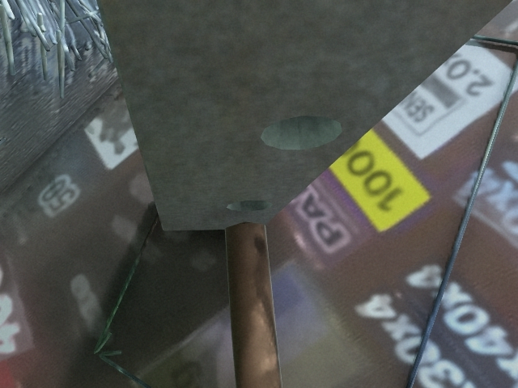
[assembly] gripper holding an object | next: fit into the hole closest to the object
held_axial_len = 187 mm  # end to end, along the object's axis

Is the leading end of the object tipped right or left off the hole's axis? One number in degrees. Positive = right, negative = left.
-1
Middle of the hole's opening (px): [249, 206]
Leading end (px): [245, 221]
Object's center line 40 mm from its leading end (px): [253, 345]
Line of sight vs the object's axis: 79°
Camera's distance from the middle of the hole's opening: 12.5 cm
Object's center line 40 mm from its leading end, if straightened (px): [251, 345]
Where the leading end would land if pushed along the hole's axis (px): [245, 207]
